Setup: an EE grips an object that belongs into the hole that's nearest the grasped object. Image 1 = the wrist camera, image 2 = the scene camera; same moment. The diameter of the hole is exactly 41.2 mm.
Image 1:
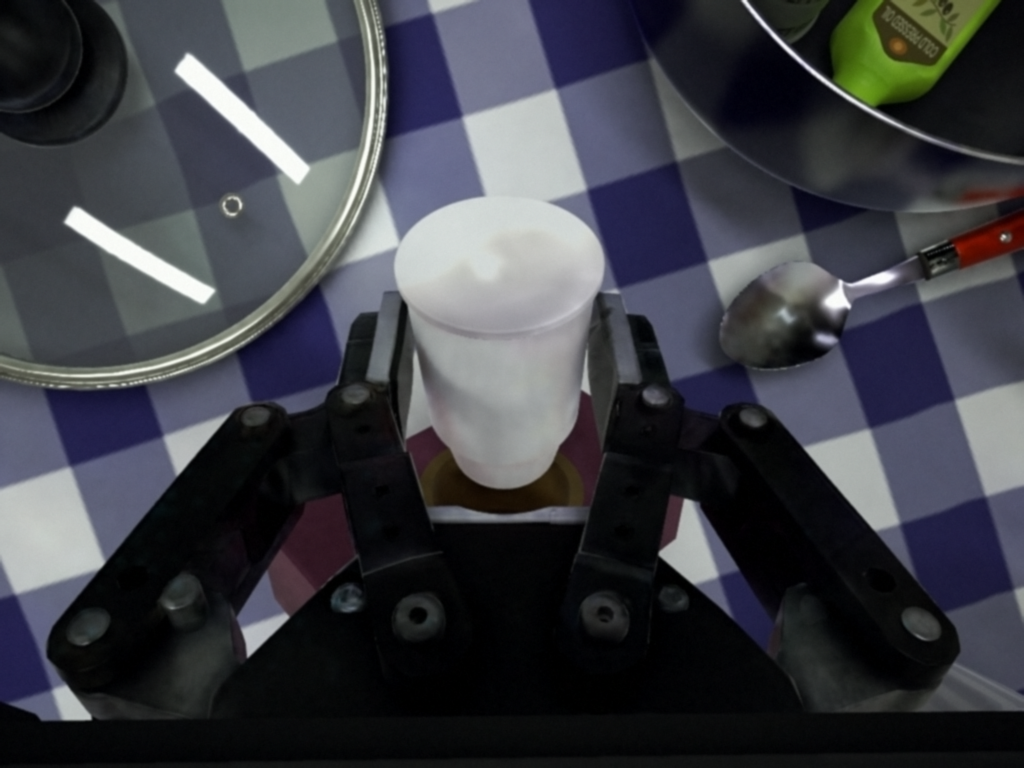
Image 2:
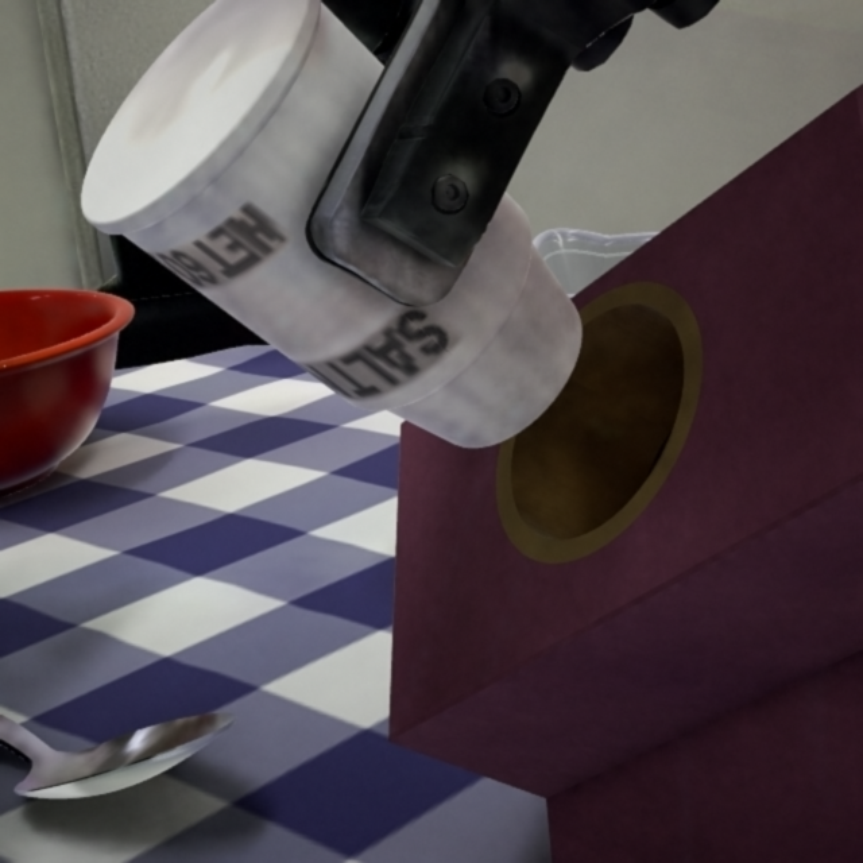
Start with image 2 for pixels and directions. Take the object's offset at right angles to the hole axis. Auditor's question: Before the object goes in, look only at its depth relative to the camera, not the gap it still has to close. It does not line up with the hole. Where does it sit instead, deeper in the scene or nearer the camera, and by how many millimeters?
Deeper in the scene, 1.0 mm
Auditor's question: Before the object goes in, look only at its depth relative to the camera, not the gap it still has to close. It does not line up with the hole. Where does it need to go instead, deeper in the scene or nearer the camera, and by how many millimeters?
Nearer the camera, 1.0 mm
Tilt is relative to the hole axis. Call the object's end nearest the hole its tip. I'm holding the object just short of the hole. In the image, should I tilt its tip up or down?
Up
